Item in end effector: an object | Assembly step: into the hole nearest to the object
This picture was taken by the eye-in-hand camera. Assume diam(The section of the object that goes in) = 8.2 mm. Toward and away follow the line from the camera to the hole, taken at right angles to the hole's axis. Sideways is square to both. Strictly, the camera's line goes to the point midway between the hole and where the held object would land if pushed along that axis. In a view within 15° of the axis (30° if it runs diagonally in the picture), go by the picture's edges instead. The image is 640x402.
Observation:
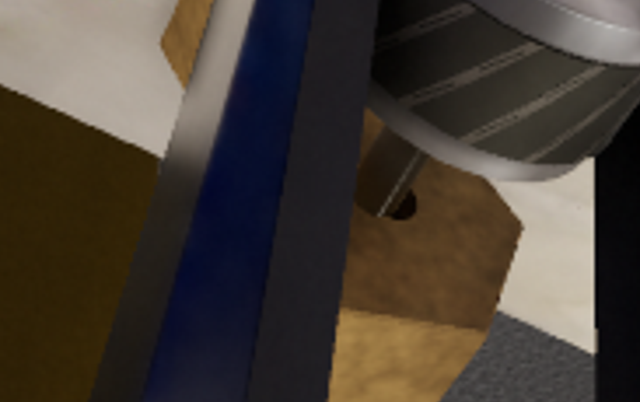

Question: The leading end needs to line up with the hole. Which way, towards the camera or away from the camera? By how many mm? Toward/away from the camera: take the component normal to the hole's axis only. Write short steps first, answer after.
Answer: Leading end at (371, 196), hole at (391, 196)
Gap along the axis ≈ 2.9 mm
Pushed straight in, it lands at (363, 209)
Its miss has a component of 26.9 px towards the camera
Scale that way ≈ 4.54 px/mm
Offset = 26.9 / 4.54 = 5.9 mm
=> Away, 5.9 mm
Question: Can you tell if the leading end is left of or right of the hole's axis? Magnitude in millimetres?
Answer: Left, 2.6 mm
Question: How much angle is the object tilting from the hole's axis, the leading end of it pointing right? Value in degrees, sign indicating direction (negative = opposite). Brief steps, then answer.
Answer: Leading end at (371, 196)
30 mm back along its center line: (463, 52)
If it were straight, that would be at (462, 51)
The difference has a component of 0.9 px right
At about 7.29 px/mm, that's 0.9 / 7.29 = 0.1 mm
Its tail end leans asin(0.1 / 30) = 0° that way
=> 0
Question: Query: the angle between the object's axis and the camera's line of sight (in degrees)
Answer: 49°
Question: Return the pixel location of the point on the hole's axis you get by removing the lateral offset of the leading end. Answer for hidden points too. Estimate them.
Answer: (399, 184)
